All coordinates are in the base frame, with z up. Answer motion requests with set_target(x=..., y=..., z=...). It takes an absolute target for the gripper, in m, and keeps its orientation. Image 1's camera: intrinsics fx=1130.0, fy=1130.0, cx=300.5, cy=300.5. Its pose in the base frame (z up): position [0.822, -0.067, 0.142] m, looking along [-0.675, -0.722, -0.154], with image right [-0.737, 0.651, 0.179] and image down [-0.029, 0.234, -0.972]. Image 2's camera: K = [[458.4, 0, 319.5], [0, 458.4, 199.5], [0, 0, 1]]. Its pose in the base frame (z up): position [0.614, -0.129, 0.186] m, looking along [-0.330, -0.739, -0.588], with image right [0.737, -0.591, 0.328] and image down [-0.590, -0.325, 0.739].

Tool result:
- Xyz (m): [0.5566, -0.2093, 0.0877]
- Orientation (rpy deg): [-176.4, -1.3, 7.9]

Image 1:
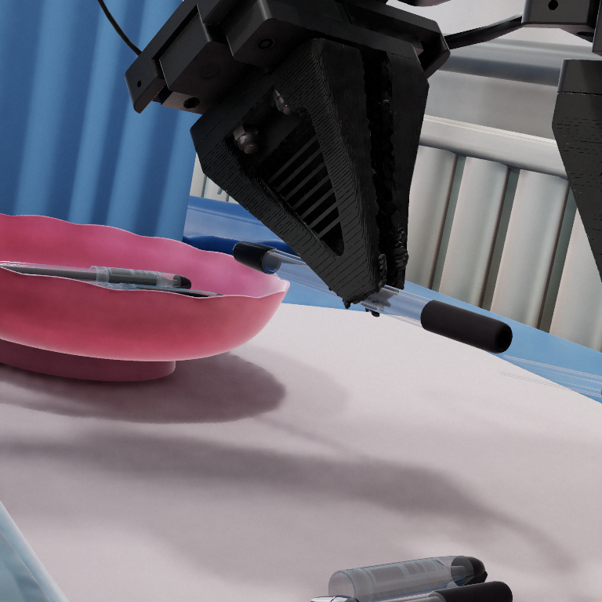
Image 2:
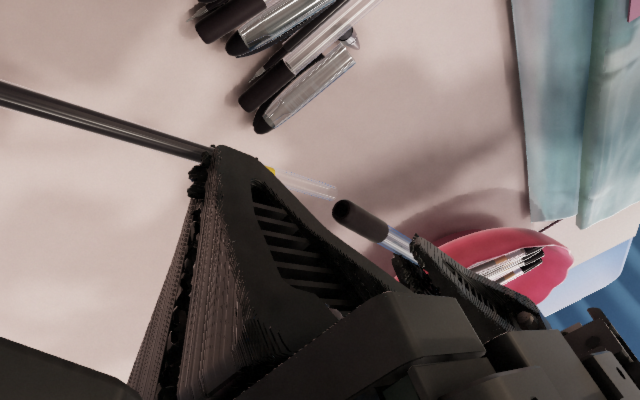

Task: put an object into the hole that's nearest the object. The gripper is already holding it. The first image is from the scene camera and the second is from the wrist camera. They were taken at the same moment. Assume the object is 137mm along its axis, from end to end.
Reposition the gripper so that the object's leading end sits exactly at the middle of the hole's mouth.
set_target(x=0.5561, y=-0.2115, z=0.0946)
